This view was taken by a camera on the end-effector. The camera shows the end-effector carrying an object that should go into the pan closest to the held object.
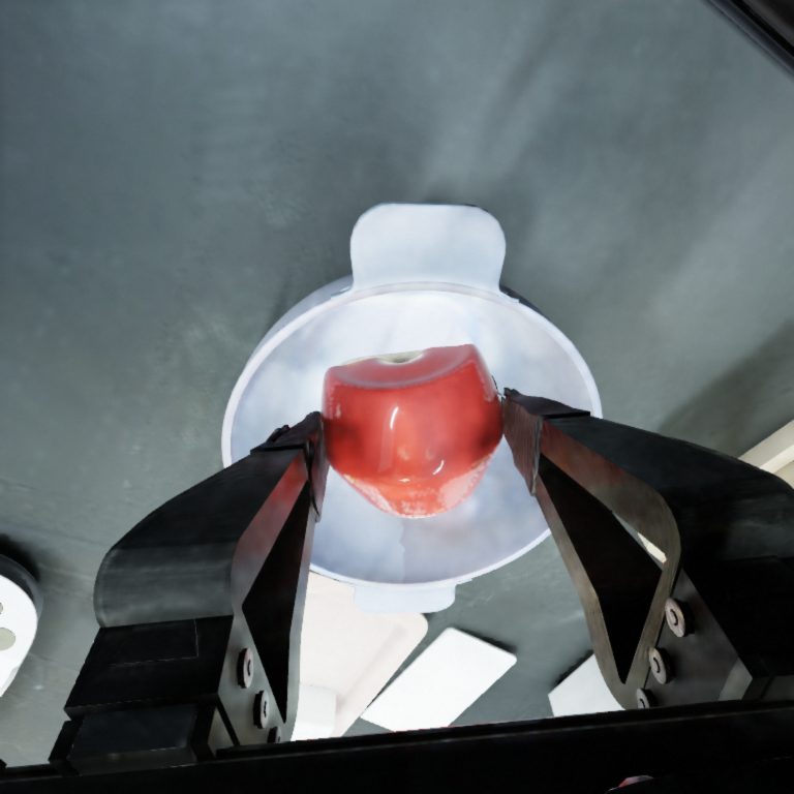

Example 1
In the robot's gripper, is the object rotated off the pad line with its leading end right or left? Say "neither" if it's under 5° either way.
neither
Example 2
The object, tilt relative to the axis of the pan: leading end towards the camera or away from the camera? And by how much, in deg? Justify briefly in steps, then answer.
Leading end at (411, 424)
20 mm back along its center line: (418, 462)
If it were straight, that would be at (418, 467)
The difference has a component of 4.2 px towards the camera
At about 3.01 px/mm, that's 4.2 / 3.01 = 1.4 mm
Its tail end leans asin(1.4 / 20) = 4° that way, so its leading end points away from the camera
Answer: Away, 4°
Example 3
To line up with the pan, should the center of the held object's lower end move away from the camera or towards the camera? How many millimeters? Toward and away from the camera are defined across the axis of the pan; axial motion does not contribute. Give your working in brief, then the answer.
Leading end at (411, 424), pan at (415, 464)
Gap along the axis ≈ 2.9 mm
Pushed straight in, it lands at (411, 419)
Its miss has a component of 45.4 px towards the camera
Scale that way ≈ 2.63 px/mm
Offset = 45.4 / 2.63 = 17.3 mm
Answer: Away, 17.3 mm
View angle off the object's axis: 30°
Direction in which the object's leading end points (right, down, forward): [-0.06, -0.45, 0.89]
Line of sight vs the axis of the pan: 39°
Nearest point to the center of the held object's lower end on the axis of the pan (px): (416, 470)
